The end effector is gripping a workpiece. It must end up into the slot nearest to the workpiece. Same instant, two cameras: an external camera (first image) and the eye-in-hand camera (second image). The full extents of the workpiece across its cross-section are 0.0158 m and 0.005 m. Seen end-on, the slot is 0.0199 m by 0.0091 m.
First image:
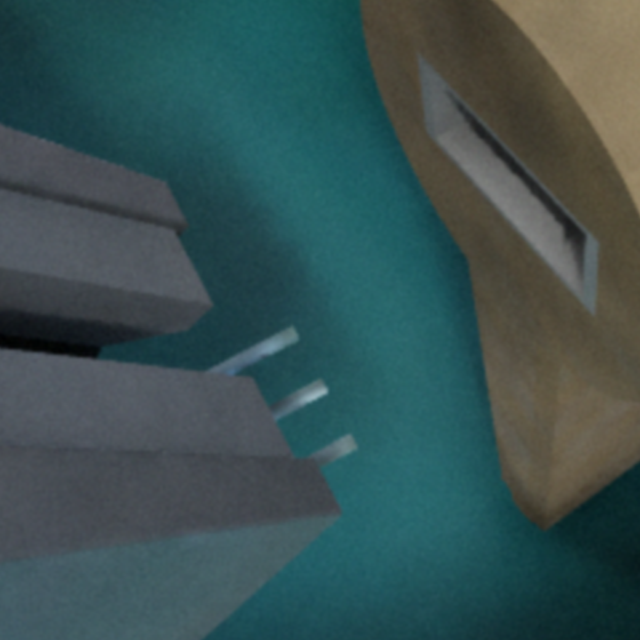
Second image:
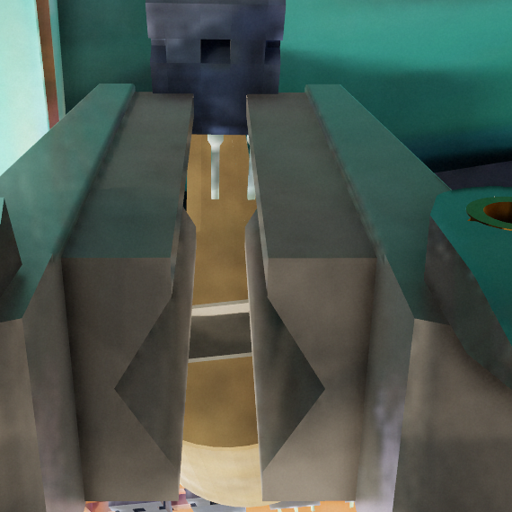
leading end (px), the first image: (324, 385)
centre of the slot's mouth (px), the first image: (504, 182)
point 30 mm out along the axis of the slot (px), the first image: (163, 393)
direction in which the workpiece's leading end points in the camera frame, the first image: [0.86, -0.44, 0.24]
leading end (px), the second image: (215, 197)
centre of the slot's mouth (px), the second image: (230, 329)
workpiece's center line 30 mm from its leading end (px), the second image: (215, 36)
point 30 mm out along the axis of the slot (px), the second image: (206, 227)
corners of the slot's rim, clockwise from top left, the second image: (169, 311), (288, 298), (293, 348), (171, 360)
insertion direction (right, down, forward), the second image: [0.10, 0.44, 0.89]
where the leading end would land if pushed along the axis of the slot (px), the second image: (228, 261)
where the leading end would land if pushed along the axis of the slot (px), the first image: (505, 268)
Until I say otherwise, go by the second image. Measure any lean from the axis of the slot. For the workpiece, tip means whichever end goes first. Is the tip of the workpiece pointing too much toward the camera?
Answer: Yes
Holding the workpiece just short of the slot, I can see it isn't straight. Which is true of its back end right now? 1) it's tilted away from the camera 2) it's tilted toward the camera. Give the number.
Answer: 1
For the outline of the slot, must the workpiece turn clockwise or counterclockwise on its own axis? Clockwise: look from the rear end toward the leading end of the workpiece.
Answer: counterclockwise
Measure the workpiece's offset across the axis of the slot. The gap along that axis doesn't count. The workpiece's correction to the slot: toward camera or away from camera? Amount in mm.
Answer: Toward camera, 12.9 mm.
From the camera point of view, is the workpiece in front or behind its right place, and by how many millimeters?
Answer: Behind, 12.9 mm
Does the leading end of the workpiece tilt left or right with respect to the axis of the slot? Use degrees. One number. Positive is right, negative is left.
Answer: -8
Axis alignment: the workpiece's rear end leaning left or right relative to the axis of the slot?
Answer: right
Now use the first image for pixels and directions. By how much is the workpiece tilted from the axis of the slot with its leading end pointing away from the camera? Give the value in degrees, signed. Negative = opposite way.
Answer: -7
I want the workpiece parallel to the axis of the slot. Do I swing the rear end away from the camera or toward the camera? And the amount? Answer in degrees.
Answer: toward, 7°
